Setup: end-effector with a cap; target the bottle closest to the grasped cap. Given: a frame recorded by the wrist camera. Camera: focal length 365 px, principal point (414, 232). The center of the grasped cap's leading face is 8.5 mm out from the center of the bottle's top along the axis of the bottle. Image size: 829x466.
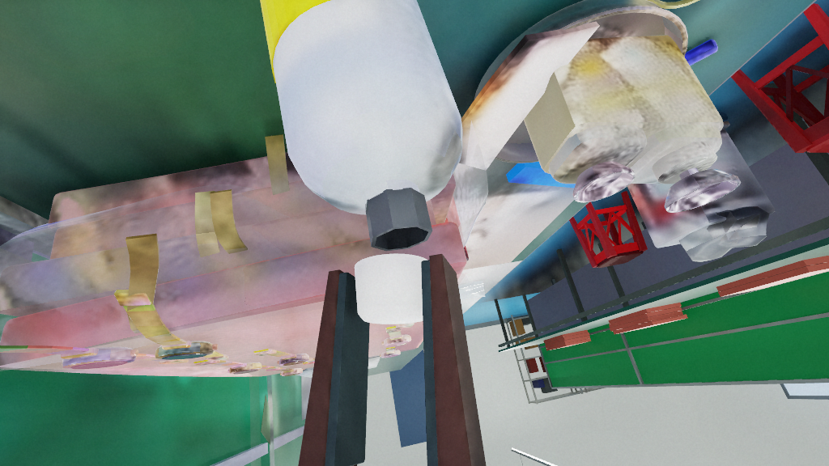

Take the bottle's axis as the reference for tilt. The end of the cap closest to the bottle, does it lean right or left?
It leans right.
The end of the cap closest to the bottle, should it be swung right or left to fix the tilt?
It should be swung left.
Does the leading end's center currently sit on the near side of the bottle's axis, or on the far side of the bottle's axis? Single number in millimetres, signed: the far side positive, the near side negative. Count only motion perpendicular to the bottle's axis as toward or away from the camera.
4.3
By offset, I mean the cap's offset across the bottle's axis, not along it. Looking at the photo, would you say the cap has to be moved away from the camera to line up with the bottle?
No
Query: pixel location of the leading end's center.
(392, 266)
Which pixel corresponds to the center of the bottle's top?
(401, 239)
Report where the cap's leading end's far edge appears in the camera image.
(395, 277)
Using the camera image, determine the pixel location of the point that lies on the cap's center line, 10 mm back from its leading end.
(393, 293)
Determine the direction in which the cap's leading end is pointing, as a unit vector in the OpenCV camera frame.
[-0.05, -0.92, 0.39]
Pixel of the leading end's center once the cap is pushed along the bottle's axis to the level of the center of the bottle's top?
(389, 245)
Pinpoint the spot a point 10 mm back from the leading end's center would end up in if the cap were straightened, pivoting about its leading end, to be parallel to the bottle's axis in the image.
(397, 292)
